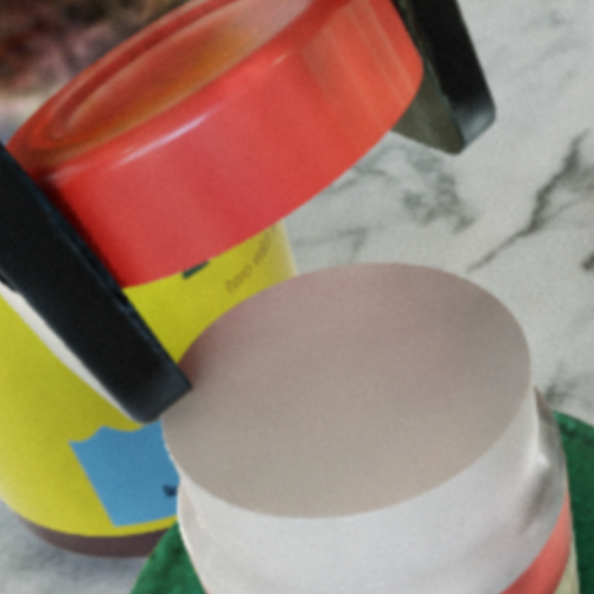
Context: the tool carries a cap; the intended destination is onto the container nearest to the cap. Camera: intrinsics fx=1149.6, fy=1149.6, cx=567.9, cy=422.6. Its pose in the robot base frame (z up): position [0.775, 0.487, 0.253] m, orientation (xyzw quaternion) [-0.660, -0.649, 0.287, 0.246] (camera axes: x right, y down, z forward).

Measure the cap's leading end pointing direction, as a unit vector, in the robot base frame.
[0.10, 0.37, -0.92]
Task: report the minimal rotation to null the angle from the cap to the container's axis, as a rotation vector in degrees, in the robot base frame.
[-22, 6, 0]
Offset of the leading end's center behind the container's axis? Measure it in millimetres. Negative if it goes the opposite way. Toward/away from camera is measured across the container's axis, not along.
20.4
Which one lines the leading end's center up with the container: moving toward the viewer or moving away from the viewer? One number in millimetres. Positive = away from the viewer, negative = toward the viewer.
-20.4
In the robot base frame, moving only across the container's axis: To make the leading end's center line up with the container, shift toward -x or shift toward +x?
+x
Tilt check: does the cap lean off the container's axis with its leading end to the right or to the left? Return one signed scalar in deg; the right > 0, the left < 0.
18
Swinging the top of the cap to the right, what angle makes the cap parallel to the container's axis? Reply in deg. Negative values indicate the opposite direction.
18
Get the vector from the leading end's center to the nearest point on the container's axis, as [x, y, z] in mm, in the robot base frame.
[18.1, 10.2, 0.0]
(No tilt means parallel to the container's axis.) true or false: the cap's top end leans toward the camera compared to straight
false
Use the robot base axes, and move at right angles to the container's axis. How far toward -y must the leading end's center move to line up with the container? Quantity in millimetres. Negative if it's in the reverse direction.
-10.2
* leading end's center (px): (248, 160)
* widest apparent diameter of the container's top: 377 px
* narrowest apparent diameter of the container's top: 248 px
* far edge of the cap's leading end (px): (246, 101)
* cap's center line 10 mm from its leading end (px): (192, 80)
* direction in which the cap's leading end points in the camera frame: [0.42, 0.70, 0.57]
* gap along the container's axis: 15.7 mm
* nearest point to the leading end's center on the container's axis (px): (314, 258)
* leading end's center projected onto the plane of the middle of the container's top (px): (282, 274)
